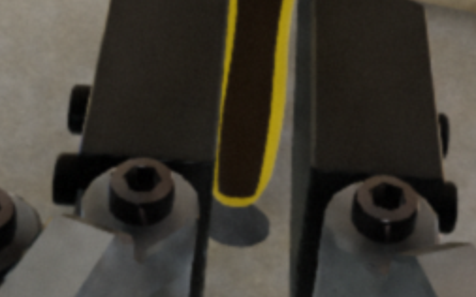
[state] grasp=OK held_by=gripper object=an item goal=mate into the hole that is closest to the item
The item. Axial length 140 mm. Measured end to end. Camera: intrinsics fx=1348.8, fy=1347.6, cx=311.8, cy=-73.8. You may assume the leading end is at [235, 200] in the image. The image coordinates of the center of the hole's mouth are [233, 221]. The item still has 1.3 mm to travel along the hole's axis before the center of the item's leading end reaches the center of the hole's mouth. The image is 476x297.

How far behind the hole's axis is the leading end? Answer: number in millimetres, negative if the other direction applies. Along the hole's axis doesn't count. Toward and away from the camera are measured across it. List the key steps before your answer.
Leading end at [235, 200], hole at [233, 221]
Gap along the axis ≈ 1.3 mm
Pushed straight in, it lands at [233, 205]
Its miss has a component of 15.4 px away from the viewer
Scale that way ≈ 4.55 px/mm
Offset = 15.4 / 4.55 = 3.4 mm
=> 3.4
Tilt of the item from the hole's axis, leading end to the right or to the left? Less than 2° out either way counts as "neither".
right
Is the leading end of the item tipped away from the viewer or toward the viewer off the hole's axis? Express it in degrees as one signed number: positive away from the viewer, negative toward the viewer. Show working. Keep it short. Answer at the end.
If it were straight, the item would be seen about 44° from end-on
It's seen about 36° from end-on
Its rear end leans 44 - 36 = 8° toward the viewer, so its leading end points away from the viewer
=> 8
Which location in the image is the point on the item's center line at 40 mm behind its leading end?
[254, 34]
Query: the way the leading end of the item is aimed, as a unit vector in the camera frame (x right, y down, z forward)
[-0.11, 0.73, 0.68]
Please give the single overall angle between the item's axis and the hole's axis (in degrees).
11°
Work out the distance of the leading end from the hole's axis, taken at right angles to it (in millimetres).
3.5 mm
